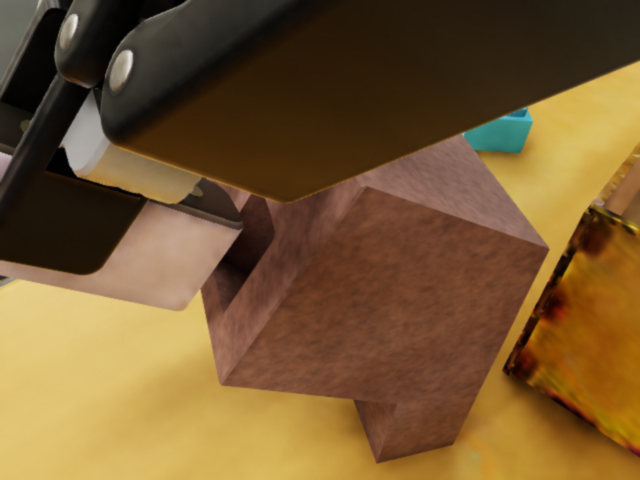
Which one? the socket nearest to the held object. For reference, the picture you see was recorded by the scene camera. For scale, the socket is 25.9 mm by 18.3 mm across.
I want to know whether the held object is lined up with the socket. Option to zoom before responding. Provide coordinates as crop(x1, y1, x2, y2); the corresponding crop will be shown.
crop(70, 130, 320, 380)
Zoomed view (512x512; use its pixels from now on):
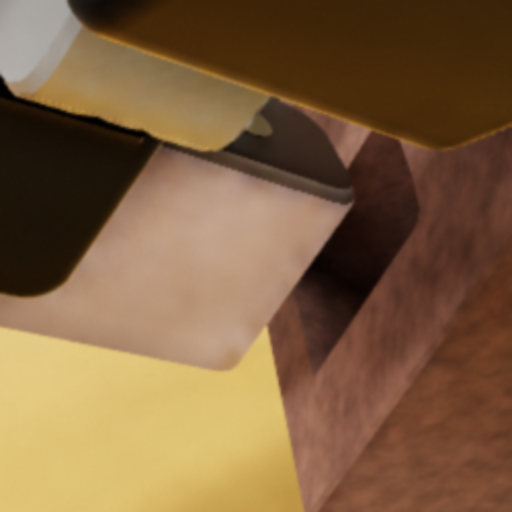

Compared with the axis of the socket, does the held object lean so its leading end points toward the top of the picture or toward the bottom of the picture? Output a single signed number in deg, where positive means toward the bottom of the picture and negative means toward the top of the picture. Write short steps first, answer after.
Leading end at (286, 244)
10 mm back along its center line: (208, 221)
If it were straight, that would be at (200, 224)
The difference has a component of 4.8 px toward the top of the picture
At about 9.51 px/mm, that's 4.8 / 9.51 = 0.5 mm
Its back end leans asin(0.5 / 10) = 3° that way, so its leading end points toward the bottom of the picture
Answer: 3

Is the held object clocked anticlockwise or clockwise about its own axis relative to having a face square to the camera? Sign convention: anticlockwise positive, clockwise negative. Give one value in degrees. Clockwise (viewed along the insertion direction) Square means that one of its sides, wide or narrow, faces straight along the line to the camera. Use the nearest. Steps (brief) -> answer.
Across its leading end, its midline runs from (229, 325) to (346, 158)
Square to the camera, that would run from (253, 352) to (319, 137)
So it's rolled about 31° clockwise
Answer: -31

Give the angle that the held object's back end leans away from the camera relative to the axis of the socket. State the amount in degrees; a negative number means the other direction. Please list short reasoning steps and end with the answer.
Leading end at (286, 244)
10 mm back along its center line: (208, 221)
If it were straight, that would be at (200, 224)
The difference has a component of 5.5 px nearer to the camera
At about 3.29 px/mm, that's 5.5 / 3.29 = 1.7 mm
Its back end leans asin(1.7 / 10) = 10° that way, so its leading end points further from the camera
Answer: -10

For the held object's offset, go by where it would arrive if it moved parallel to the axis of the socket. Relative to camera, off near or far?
Far

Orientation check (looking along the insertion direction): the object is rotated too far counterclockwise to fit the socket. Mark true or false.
True

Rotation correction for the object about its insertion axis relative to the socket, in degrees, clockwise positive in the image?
+7

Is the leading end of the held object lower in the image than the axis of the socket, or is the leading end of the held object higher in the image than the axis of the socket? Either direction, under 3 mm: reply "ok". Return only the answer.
ok

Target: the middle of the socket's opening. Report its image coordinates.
(350, 241)

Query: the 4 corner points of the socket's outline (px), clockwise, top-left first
(387, 103), (424, 212), (313, 378), (287, 264)

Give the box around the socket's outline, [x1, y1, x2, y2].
[287, 103, 424, 378]

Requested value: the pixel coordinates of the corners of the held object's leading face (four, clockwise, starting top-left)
(324, 120), (370, 199), (248, 369), (212, 283)

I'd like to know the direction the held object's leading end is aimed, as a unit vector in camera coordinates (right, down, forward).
[0.70, 0.25, 0.67]

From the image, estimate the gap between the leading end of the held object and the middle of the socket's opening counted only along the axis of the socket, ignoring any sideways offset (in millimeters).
6.7

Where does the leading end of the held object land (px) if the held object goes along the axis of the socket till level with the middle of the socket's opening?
(340, 256)
